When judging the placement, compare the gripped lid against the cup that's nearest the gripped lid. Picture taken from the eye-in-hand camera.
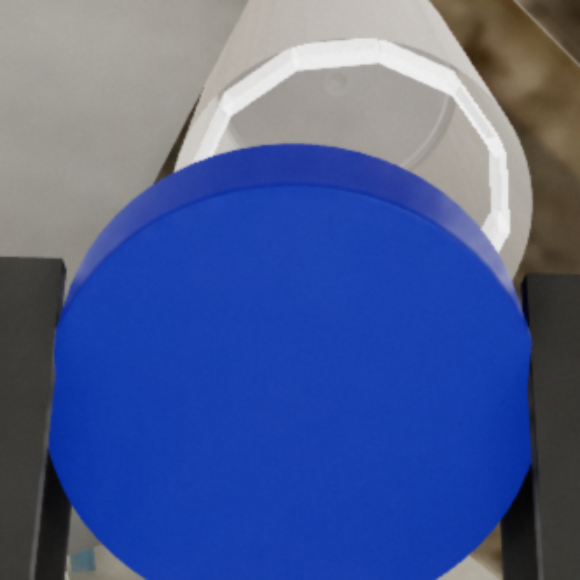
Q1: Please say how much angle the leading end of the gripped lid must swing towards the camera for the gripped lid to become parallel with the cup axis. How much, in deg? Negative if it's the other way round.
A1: 0
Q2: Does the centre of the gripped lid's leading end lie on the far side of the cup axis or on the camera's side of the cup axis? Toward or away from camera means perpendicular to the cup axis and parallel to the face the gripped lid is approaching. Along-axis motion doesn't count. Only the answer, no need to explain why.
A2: far side
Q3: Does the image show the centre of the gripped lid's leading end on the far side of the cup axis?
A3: yes
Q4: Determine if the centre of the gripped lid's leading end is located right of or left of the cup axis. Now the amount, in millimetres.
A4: left, 7.2 mm
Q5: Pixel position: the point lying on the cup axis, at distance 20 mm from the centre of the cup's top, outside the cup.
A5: (358, 278)
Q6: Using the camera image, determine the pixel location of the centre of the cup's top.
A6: (350, 207)
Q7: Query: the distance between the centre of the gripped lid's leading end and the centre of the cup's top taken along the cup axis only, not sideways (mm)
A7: 34.4 mm
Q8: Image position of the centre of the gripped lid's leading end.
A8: (292, 363)
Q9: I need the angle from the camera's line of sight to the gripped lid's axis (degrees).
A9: 29°
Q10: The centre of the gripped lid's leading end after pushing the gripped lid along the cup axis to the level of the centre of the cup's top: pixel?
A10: (292, 226)
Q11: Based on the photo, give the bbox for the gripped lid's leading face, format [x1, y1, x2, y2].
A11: [58, 144, 523, 558]
